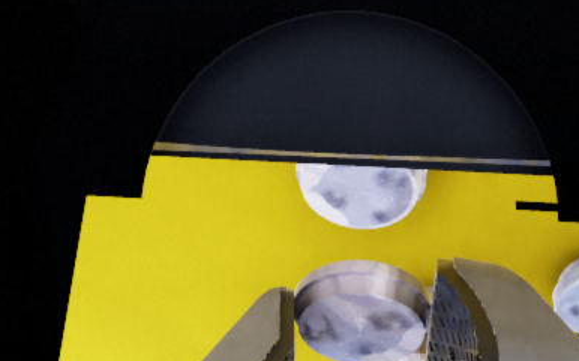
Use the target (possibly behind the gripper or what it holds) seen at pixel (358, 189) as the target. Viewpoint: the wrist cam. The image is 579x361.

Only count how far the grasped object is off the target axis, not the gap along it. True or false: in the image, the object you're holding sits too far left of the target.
False
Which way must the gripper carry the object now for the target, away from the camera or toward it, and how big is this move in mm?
Toward the camera, 11.9 mm.
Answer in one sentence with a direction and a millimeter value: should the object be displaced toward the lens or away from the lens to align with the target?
It should be displaced 11.9 mm toward the lens.
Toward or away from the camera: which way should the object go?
Toward the camera
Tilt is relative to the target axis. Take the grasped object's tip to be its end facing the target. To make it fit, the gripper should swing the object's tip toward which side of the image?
Right
